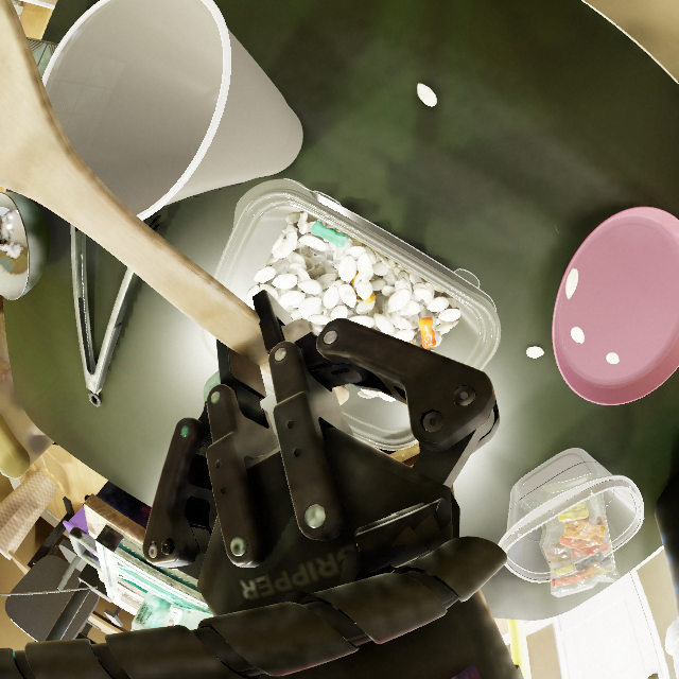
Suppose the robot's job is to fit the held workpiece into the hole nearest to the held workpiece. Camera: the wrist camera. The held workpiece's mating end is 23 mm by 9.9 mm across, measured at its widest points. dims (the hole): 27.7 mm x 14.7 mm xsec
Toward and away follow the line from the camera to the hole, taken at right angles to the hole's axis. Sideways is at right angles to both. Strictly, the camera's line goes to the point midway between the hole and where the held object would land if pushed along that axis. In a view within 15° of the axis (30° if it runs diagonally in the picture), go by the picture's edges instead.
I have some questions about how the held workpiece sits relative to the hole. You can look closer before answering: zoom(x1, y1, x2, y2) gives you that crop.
zoom(290, 380, 450, 540)
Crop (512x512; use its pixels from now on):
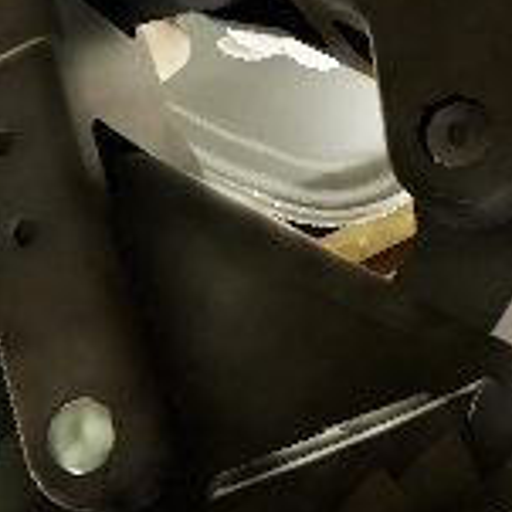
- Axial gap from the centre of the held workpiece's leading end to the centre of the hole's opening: 107 mm
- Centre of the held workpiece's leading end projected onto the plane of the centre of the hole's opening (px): [364, 246]

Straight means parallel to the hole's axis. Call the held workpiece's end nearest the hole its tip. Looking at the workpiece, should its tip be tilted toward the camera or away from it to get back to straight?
toward

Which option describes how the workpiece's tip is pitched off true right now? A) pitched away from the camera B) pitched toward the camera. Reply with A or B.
A
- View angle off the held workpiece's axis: 24.3°

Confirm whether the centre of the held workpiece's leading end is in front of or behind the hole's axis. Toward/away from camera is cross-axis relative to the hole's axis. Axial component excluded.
Behind
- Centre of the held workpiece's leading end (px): [153, 66]

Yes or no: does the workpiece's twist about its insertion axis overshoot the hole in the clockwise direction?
No
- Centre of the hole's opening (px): [375, 255]
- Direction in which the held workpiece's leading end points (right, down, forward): [0.34, 0.38, 0.86]
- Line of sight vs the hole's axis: 32.6°
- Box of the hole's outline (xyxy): [325, 212, 426, 298]

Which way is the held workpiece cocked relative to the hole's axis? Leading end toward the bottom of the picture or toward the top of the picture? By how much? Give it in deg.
Up, 3.0°

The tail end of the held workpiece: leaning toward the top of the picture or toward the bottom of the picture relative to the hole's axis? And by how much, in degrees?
Down, 3.0°
